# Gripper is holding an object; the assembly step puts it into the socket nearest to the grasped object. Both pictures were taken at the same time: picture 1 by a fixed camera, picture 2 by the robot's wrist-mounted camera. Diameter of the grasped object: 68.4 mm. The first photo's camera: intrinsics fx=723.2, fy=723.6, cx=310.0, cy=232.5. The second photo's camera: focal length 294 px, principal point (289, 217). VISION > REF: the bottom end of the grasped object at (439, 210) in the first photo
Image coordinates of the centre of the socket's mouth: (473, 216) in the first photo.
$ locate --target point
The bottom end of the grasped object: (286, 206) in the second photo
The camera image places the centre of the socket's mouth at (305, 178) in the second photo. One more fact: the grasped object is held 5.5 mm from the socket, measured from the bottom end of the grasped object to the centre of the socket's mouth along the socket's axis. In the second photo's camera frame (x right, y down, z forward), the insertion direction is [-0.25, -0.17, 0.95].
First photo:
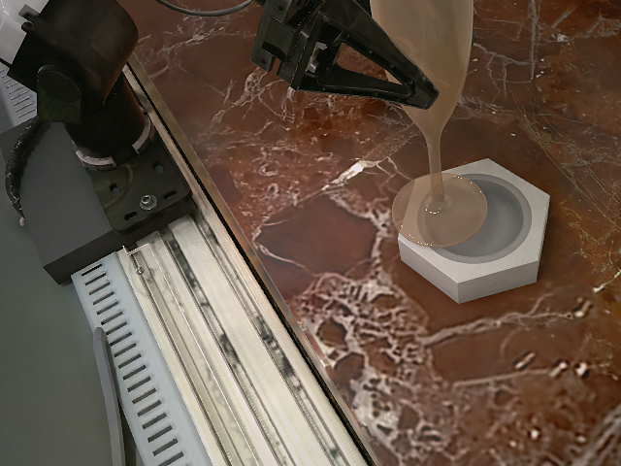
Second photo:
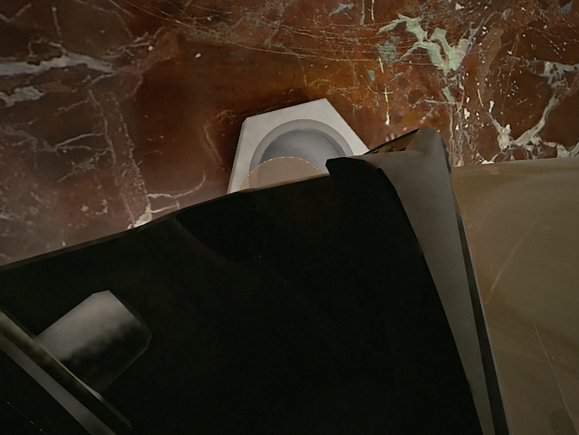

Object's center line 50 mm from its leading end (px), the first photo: (435, 163)
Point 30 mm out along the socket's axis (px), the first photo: (472, 190)
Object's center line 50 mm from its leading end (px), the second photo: (307, 218)
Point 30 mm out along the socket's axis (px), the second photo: (320, 180)
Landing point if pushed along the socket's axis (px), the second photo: (284, 205)
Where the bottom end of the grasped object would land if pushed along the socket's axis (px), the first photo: (439, 214)
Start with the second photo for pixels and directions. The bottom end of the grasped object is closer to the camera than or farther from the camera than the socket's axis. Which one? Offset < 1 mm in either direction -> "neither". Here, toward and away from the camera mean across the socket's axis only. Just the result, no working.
Closer
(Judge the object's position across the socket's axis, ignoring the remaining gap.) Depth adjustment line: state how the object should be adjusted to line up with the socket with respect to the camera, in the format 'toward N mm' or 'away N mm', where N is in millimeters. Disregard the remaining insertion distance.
away 8.9 mm
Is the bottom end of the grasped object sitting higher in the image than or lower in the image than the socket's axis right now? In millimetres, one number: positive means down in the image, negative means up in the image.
22.8
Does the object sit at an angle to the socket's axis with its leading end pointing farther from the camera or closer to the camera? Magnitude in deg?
Farther, 1°
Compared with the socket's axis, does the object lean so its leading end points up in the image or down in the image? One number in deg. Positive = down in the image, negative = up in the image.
0
